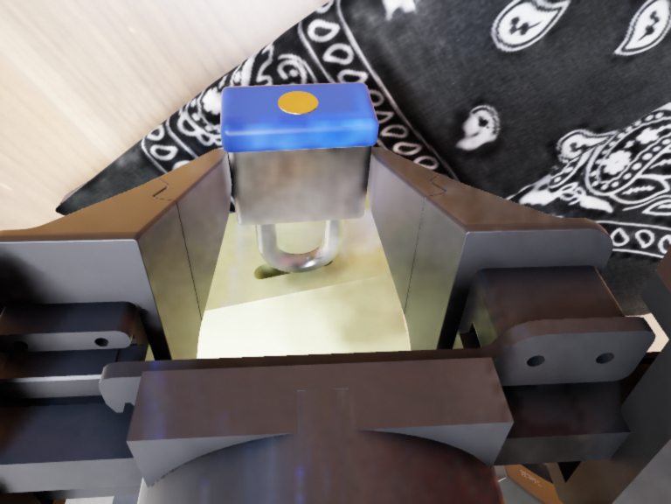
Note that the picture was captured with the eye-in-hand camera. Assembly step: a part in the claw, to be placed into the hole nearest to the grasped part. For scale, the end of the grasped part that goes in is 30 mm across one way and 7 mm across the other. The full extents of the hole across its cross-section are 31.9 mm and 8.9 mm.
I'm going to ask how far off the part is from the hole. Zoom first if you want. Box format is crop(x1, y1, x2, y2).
crop(150, 20, 450, 320)
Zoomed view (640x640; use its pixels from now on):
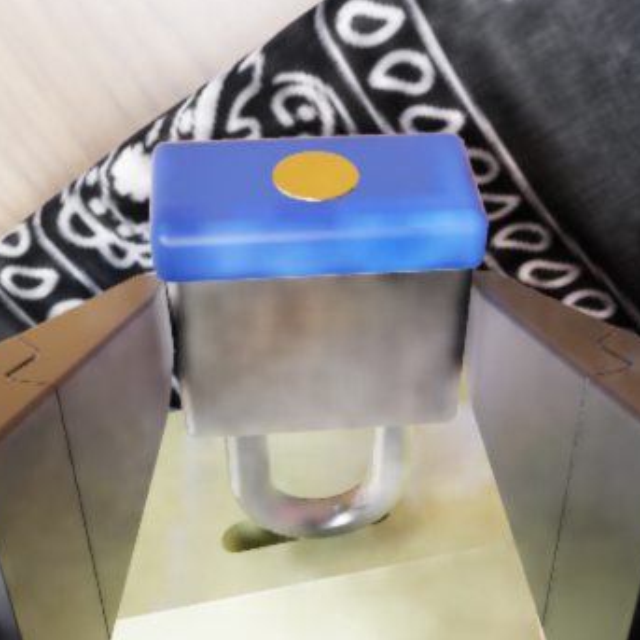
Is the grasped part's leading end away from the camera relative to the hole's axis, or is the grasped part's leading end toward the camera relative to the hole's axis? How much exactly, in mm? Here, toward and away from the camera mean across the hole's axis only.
6.9 mm toward
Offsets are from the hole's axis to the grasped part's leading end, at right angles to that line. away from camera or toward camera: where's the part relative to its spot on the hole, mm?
toward camera, 6.9 mm
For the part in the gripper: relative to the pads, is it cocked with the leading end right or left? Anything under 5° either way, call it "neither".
neither
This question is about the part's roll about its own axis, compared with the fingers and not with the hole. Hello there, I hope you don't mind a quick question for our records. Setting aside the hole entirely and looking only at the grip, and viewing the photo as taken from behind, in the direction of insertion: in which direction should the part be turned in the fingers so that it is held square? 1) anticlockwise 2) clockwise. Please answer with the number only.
2
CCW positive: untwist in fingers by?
-3.5°
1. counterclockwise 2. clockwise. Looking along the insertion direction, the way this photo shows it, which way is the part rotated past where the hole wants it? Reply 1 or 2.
1
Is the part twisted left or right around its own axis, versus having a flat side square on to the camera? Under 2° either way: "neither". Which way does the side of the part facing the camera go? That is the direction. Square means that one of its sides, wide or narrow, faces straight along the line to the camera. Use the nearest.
right
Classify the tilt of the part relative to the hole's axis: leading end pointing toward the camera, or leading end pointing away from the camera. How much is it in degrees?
14.3° away
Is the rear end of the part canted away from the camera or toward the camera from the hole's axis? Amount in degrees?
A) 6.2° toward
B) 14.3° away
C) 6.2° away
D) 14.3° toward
D
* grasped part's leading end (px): (320, 531)
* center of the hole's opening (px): (306, 522)
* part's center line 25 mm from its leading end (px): (319, 429)
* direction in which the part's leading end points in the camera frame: [-0.04, 0.67, 0.74]
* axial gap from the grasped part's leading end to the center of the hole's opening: 2.2 mm
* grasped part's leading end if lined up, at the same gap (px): (302, 513)
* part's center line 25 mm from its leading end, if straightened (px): (279, 414)
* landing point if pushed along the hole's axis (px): (324, 541)
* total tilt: 18.4°
